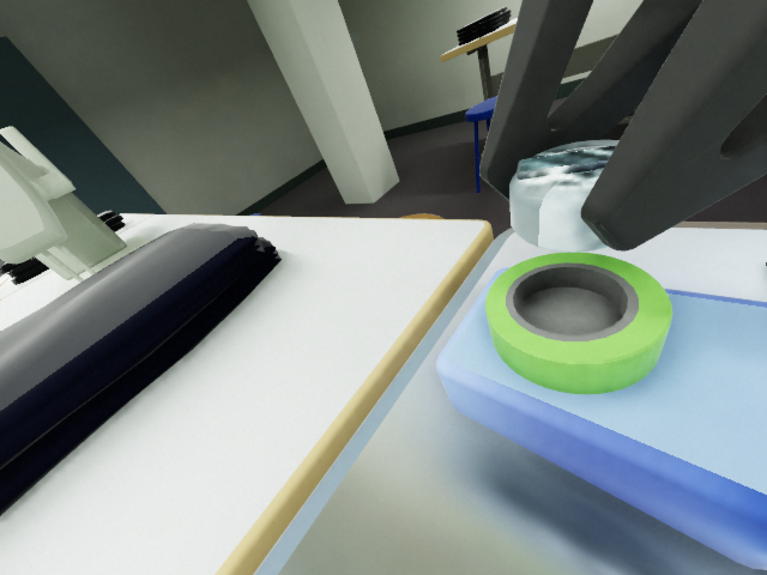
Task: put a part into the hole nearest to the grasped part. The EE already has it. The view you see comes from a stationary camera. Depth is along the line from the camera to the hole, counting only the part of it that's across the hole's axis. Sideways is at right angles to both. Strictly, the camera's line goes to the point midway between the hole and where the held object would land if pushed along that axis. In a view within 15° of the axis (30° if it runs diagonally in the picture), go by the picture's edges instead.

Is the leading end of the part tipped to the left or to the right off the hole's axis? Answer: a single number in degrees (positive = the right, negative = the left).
-4
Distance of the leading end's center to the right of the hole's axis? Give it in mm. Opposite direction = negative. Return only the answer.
1.0
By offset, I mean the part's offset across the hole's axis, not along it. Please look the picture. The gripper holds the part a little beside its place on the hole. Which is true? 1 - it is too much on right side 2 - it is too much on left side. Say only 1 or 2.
1
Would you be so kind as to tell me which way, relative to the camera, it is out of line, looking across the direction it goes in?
Away from the camera
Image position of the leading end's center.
(572, 217)
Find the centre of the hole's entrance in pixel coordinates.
(565, 297)
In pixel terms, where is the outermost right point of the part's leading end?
(647, 213)
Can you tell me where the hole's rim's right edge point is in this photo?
(628, 299)
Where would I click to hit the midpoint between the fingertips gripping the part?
(540, 211)
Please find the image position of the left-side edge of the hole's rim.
(513, 295)
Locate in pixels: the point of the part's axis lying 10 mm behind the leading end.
(578, 170)
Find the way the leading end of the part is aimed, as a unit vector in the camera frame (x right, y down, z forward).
[0.32, 0.69, 0.65]
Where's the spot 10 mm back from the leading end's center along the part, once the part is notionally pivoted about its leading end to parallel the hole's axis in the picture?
(573, 169)
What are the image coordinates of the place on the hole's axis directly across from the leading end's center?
(566, 221)
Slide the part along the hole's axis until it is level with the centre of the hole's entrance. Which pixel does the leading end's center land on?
(570, 293)
